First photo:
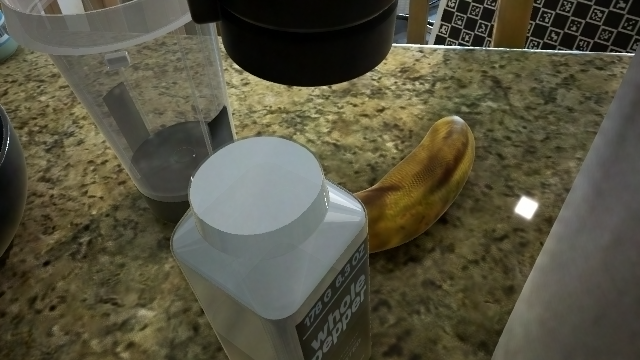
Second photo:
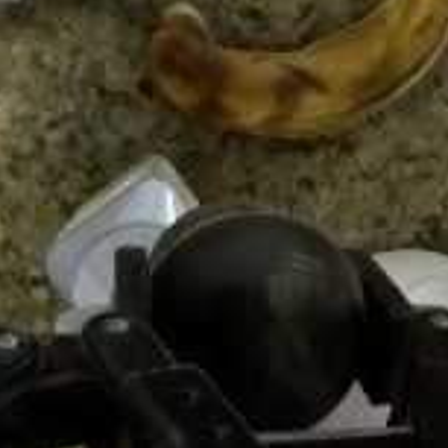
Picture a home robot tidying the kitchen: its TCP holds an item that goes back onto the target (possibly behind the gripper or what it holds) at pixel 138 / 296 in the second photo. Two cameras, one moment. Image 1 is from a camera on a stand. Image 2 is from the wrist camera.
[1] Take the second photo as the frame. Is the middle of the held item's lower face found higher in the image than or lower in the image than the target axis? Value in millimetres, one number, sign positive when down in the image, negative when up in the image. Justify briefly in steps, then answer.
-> Leading end at x=231, y=288, target at x=138, y=296
Gap along the axis ≈ 36.9 mm
Pushed straight on, it lands at x=219, y=257
Its miss has a component of 40.3 px up in the image
Scale that way ≈ 3.15 px/mm
Offset = 40.3 / 3.15 = 12.8 mm
So: -12.8

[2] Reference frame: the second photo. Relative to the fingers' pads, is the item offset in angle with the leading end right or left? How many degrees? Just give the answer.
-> left, 1°

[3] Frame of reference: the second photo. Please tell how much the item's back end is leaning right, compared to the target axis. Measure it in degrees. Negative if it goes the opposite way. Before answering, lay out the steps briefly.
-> Leading end at x=231, y=288
30 mm back along its center line: x=254, y=334
If it were straight, that would be at x=245, y=324
The difference has a component of 9.6 px right
At about 4.54 px/mm, that's 9.6 / 4.54 = 2.1 mm
Its back end leans asin(2.1 / 30) = 4° that way, so its leading end points left
So: 4

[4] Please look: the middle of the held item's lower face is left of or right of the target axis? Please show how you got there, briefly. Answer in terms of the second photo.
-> Leading end at x=231, y=288, target at x=138, y=296
Gap along the axis ≈ 36.9 mm
Pushed straight on, it lands at x=219, y=257
Its miss has a component of 79.7 px right
Scale that way ≈ 3.24 px/mm
Offset = 79.7 / 3.24 = 24.6 mm
So: right

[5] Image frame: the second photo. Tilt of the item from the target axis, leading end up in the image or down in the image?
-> up
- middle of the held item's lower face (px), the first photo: x=307, y=34
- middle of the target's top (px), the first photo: x=255, y=179
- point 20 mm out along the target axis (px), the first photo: x=241, y=130
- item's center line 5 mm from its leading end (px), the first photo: x=307, y=17
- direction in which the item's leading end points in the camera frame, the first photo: [-0.01, 0.64, 0.77]
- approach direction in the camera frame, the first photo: [0.08, 0.68, 0.73]
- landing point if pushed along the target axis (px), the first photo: x=318, y=133
